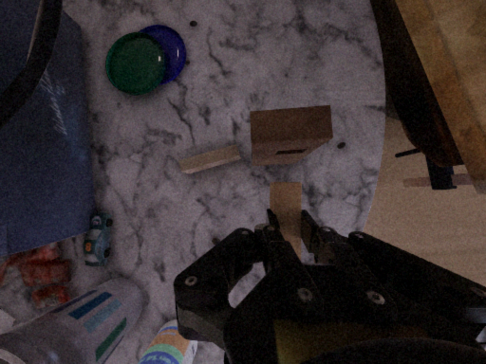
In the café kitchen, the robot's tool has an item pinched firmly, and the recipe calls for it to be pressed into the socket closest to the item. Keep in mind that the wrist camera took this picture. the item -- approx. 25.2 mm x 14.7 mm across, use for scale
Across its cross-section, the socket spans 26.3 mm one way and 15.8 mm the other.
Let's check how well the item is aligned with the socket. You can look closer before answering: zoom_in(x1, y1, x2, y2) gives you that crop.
zoom_in(200, 140, 340, 280)
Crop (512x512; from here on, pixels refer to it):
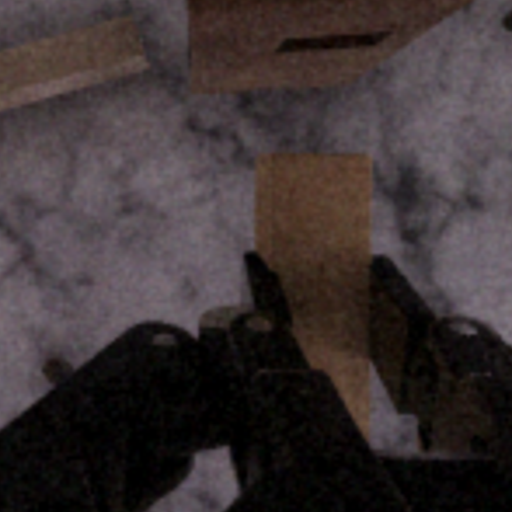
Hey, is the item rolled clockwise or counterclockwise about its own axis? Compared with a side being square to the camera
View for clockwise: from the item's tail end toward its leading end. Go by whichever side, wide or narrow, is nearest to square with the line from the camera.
Clockwise
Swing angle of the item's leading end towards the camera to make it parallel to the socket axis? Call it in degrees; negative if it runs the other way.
0
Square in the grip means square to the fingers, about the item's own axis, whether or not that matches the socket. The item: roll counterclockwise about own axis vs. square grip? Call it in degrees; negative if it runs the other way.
-10
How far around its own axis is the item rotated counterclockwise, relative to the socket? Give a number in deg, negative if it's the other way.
-11
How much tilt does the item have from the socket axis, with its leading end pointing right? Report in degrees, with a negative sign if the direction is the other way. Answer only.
4
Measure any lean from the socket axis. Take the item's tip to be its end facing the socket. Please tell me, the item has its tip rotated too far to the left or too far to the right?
Too far to the right.
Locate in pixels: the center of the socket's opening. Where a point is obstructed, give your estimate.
(331, 42)
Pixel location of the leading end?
(311, 154)
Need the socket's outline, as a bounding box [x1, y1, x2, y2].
[274, 31, 393, 53]
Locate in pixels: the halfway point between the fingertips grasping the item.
(310, 288)
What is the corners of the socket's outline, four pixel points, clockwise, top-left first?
(283, 39), (393, 31), (375, 46), (274, 53)
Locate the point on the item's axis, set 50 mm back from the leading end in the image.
(310, 354)
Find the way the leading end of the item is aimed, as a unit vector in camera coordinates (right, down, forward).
[0.02, -1.00, 0.04]
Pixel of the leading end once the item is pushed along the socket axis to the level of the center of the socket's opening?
(304, 45)
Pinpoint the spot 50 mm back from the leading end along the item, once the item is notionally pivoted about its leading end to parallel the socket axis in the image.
(325, 355)
